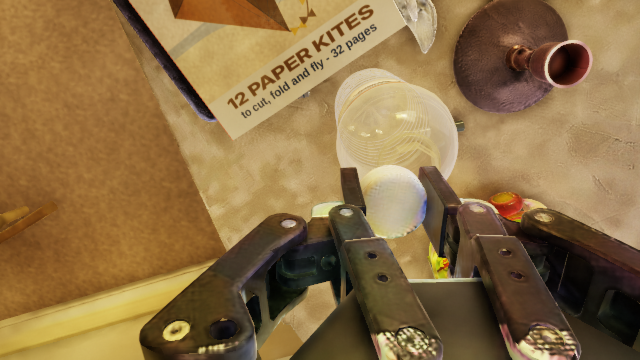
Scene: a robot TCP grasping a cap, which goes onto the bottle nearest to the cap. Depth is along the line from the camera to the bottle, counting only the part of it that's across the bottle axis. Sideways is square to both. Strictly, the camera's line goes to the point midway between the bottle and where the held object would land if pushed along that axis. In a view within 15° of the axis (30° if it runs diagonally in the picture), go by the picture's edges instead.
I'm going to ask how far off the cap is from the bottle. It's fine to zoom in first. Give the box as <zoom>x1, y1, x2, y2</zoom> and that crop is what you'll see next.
<zoom>290, 110, 470, 290</zoom>
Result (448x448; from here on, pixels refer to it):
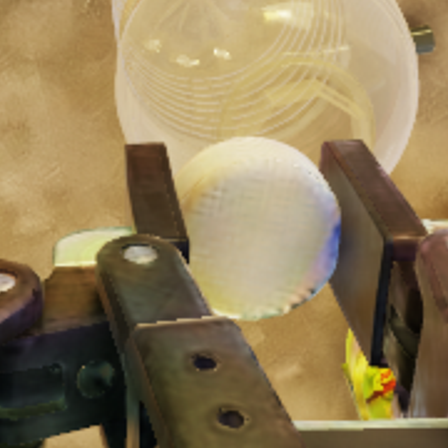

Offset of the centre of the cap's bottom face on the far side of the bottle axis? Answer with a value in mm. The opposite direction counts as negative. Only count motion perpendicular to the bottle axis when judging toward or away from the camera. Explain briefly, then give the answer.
Leading end at (245, 218), bottle at (306, 153)
Gap along the axis ≈ 10.9 mm
Pushed straight on, it lands at (236, 195)
Its miss has a component of 6.8 px further from the camera
Scale that way ≈ 5.22 px/mm
Offset = 6.8 / 5.22 = 1.3 mm
Answer: 1.3

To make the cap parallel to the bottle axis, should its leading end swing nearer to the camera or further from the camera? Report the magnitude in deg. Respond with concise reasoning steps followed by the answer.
If it were straight, the cap would be seen about 24° from end-on
It's seen about 25° from end-on
Its rear end leans 25 - 24 = 1° further from the camera, so its leading end points nearer to the camera
Answer: 1 degree further

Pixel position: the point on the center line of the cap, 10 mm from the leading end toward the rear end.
(256, 242)

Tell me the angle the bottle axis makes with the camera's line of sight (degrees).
22

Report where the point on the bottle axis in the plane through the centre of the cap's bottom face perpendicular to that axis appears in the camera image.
(320, 174)
